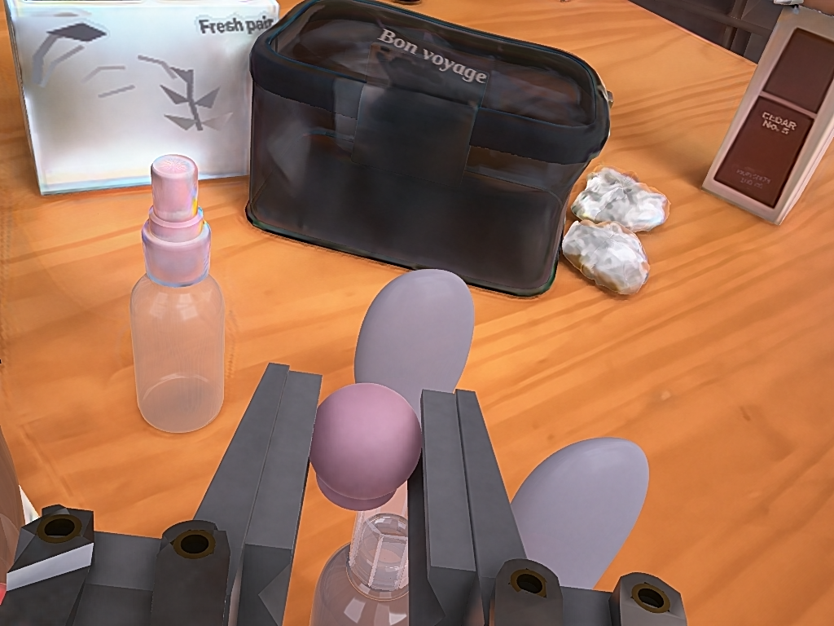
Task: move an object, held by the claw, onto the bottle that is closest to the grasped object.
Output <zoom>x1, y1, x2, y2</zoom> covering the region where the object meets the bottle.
<zoom>190, 330, 480, 620</zoom>
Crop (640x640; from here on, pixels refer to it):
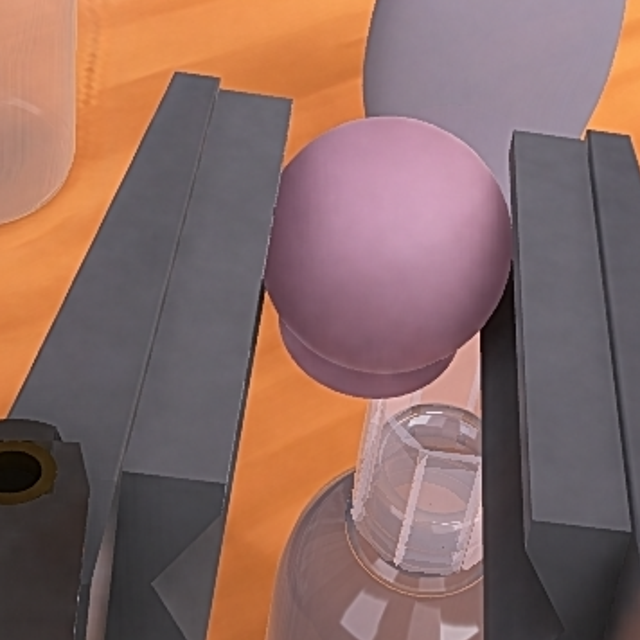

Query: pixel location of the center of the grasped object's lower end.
[370, 322]

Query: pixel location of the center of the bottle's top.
[457, 392]

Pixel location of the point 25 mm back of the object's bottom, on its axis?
[402, 163]

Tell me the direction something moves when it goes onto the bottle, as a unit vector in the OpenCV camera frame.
[-0.17, 0.75, 0.64]

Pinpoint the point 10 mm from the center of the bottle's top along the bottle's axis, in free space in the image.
[471, 334]

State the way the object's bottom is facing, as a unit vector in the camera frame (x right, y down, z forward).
[-0.17, 0.74, 0.65]

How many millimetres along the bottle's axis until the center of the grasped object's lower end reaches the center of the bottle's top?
4.6 mm

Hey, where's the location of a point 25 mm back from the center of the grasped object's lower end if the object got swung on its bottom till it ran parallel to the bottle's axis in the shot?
[400, 160]

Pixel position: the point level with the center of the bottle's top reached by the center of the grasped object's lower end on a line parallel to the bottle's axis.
[365, 348]

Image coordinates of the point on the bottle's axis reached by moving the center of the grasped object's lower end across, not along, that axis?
[463, 366]

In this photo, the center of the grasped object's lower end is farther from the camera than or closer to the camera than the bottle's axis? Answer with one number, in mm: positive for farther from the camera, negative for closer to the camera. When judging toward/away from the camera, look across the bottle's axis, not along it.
2.9

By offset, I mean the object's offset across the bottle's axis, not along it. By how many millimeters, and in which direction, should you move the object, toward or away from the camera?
2.9 mm toward the camera
